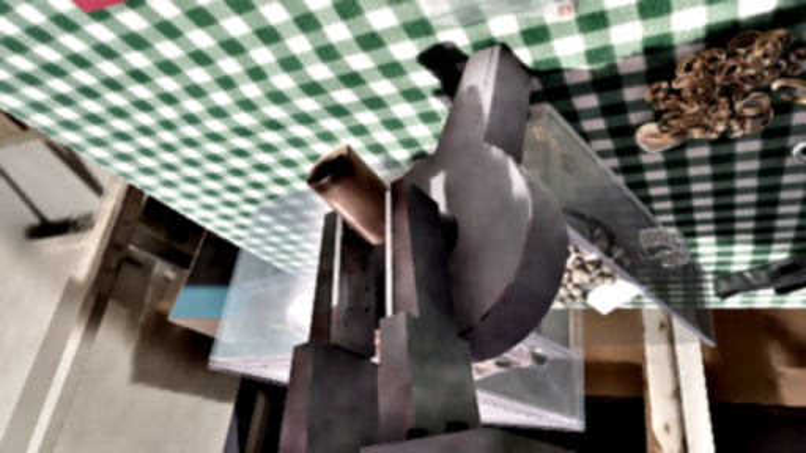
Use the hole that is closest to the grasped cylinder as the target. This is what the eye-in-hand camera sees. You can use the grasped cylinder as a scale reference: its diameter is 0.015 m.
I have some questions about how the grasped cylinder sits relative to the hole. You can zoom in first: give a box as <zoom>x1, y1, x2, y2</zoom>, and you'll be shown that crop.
<zoom>280, 90, 530, 340</zoom>
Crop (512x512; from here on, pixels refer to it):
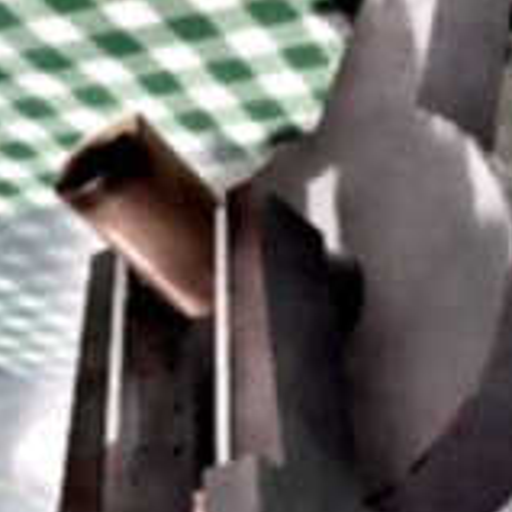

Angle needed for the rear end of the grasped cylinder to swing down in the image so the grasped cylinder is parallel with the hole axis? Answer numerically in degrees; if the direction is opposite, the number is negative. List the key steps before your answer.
Leading end at (221, 277)
20 mm back along its center line: (125, 182)
If it were straight, that would be at (111, 217)
The difference has a component of 38.1 px up in the image
At about 7.82 px/mm, that's 38.1 / 7.82 = 4.9 mm
Its rear end leans asin(4.9 / 20) = 14° that way, so its leading end points down in the image
Answer: 14

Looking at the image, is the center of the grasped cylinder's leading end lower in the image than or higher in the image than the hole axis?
lower

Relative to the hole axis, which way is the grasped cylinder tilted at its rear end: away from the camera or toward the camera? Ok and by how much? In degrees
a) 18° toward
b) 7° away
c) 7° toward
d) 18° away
b

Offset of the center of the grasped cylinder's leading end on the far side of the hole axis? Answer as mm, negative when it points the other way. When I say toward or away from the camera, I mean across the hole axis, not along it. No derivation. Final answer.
6.2

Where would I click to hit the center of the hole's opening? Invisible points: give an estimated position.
(313, 305)

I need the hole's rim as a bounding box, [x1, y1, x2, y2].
[265, 246, 364, 366]

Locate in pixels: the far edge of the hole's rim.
(276, 285)

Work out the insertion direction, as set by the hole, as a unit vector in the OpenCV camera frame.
[0.68, 0.38, 0.63]

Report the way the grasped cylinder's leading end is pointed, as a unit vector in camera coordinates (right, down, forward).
[0.60, 0.62, 0.51]

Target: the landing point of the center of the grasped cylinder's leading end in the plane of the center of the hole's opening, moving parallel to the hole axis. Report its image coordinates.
(278, 309)

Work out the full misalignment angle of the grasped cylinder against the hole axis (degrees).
16°
